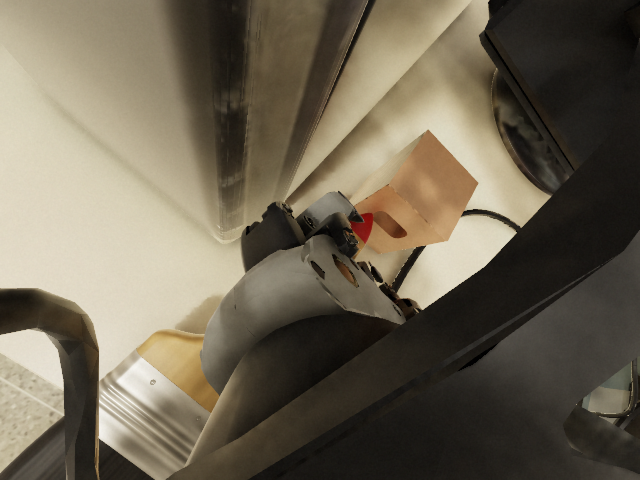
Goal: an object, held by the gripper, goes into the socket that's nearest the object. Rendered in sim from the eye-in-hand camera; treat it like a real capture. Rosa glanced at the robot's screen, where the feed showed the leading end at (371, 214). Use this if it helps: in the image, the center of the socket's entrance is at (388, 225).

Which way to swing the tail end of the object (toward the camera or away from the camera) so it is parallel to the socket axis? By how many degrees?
Away, 0.5 degrees
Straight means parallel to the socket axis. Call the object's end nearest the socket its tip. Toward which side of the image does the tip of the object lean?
Right
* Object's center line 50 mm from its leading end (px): (331, 260)
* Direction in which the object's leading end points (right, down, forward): [0.64, -0.69, 0.33]
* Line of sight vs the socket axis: 58.3 degrees
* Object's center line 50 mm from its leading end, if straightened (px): (335, 264)
